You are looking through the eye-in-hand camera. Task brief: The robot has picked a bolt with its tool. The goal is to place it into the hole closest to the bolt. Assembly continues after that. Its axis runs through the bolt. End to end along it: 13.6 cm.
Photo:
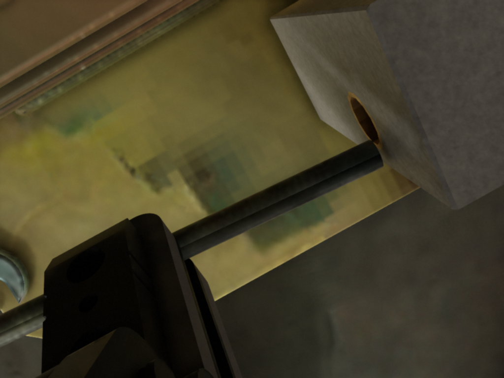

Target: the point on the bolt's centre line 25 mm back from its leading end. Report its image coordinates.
(255, 210)
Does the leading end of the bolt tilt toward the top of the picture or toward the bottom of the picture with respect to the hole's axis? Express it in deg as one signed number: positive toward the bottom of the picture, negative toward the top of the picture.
4
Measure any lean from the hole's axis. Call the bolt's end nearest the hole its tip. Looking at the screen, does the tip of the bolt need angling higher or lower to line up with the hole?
Higher
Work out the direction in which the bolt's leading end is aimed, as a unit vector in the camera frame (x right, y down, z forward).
[0.90, -0.43, -0.04]
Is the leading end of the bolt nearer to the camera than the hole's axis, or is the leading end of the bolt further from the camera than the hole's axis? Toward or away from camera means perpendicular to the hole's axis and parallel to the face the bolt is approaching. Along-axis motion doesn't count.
Nearer
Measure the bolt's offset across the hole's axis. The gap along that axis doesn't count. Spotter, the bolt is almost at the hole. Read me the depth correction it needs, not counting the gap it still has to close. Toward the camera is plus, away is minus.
-2 mm
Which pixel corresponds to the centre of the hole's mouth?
(364, 120)
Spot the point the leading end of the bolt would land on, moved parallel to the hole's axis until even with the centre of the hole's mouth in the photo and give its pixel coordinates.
(383, 149)
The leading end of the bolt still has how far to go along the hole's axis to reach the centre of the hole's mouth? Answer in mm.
2 mm
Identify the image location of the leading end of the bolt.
(376, 153)
